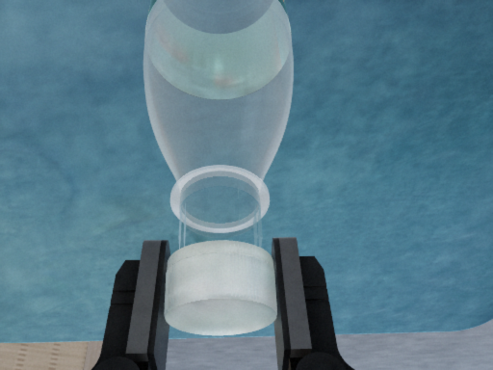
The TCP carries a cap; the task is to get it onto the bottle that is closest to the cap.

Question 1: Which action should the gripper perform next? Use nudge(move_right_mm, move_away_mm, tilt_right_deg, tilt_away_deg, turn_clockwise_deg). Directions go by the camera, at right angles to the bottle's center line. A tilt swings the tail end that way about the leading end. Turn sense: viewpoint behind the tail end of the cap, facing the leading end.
nudge(0.0, -1.8, 0, -10, 0)
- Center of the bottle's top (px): [220, 247]
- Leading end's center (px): [220, 263]
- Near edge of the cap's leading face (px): [220, 239]
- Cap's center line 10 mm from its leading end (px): [220, 296]
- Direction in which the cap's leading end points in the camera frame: [-0.03, -0.84, 0.53]
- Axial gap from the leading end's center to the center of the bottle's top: 4.5 mm
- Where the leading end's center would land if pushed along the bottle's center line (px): [220, 250]
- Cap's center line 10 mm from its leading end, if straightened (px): [220, 293]
